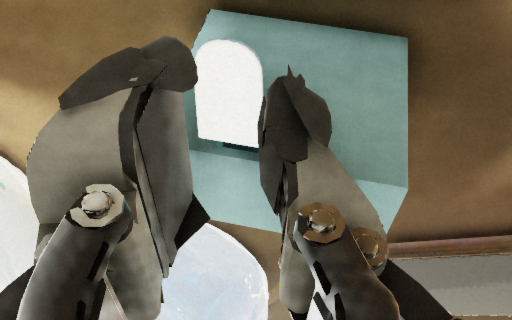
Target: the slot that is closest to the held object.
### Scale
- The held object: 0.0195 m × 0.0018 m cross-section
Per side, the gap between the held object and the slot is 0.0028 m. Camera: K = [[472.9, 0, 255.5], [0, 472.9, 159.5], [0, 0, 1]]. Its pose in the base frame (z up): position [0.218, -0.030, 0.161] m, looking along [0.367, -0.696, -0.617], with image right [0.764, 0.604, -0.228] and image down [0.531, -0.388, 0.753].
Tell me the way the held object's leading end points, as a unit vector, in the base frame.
[0.60, -0.80, 0.01]
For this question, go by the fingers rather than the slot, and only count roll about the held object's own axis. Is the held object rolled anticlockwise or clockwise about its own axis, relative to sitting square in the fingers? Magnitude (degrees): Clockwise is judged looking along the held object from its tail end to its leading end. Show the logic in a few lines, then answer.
Across its leading end, its midline runs from (199, 136) to (261, 146)
Square in the fingers, that would run from (198, 141) to (262, 141)
So it's rolled about 13° clockwise
Answer: clockwise, 13 deg
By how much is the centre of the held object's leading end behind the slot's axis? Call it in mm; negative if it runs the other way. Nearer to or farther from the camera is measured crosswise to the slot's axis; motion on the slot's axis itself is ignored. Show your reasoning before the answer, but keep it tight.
Leading end at (230, 141), slot at (258, 143)
Gap along the axis ≈ 1.6 mm
Pushed straight in, it lands at (230, 144)
Its miss has a component of 1.7 px toward the viewer
Scale that way ≈ 2.47 px/mm
Offset = 1.7 / 2.47 = 0.7 mm
Answer: -0.7
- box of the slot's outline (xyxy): [215, 128, 300, 159]
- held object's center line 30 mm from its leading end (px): (228, 62)
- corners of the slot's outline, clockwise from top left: (221, 128), (300, 141), (296, 159), (215, 145)
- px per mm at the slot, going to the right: 3.3
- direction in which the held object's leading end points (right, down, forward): [-0.03, 0.64, 0.77]
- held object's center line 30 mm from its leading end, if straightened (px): (228, 63)
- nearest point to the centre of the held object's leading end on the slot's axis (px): (258, 140)
